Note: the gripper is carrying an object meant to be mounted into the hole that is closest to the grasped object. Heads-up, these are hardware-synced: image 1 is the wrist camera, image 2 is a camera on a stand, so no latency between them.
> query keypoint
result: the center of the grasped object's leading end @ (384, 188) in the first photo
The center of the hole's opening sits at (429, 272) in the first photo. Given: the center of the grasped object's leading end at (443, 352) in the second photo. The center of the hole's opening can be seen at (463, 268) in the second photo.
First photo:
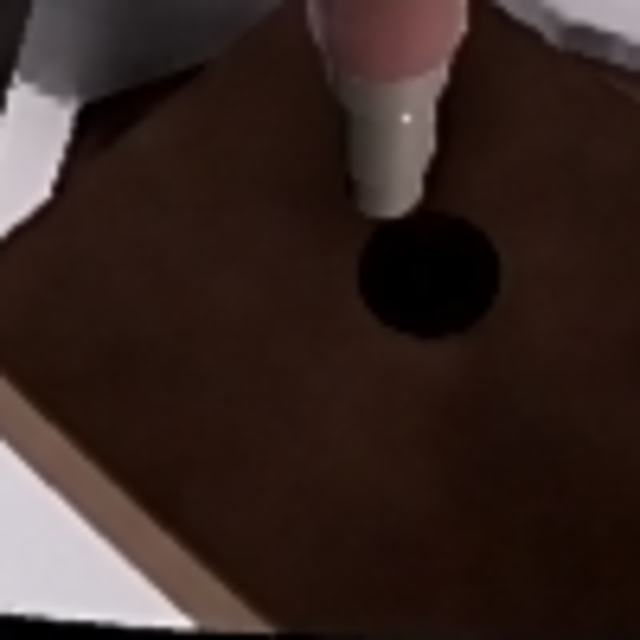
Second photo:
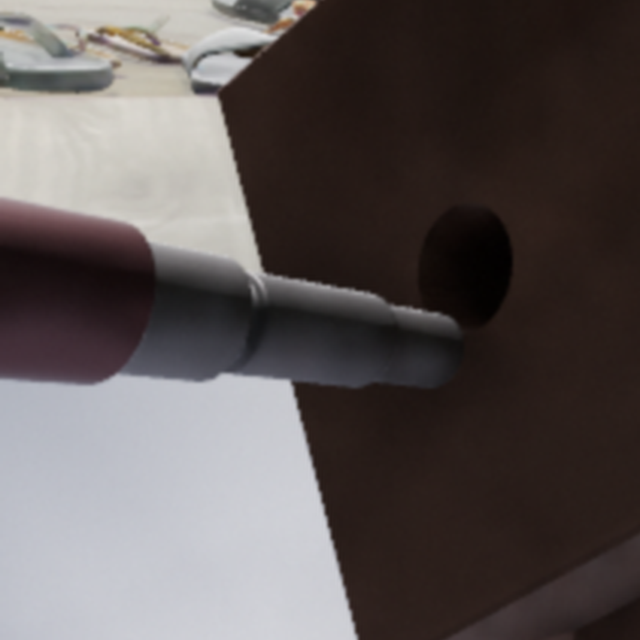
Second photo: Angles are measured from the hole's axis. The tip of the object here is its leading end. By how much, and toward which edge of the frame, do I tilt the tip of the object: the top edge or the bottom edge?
5° toward the top edge
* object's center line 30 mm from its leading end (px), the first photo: (387, 36)
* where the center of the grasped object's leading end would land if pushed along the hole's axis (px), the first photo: (384, 203)
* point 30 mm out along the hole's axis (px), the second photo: (180, 231)
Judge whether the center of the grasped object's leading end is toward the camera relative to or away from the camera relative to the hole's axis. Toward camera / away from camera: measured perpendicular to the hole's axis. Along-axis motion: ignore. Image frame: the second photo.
toward
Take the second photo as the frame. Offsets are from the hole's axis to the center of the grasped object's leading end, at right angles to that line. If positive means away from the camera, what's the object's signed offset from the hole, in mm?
-2.0 mm
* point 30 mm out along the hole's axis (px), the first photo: (433, 111)
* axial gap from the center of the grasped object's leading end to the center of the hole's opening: 3.2 mm
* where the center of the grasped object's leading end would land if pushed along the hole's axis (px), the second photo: (467, 353)
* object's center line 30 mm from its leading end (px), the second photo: (146, 309)
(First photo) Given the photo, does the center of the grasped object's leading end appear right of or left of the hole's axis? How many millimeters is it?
left, 4.7 mm
